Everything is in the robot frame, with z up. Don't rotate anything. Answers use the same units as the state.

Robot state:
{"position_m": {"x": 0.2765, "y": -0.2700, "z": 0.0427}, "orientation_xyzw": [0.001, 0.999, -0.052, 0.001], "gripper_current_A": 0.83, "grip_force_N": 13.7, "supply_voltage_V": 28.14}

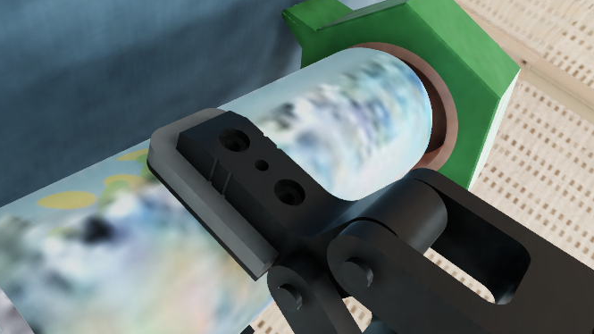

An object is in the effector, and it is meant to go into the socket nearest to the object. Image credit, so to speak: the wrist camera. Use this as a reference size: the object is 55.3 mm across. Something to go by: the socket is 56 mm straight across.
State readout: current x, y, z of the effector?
{"x": 0.2765, "y": -0.2700, "z": 0.0427}
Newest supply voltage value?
28.14 V
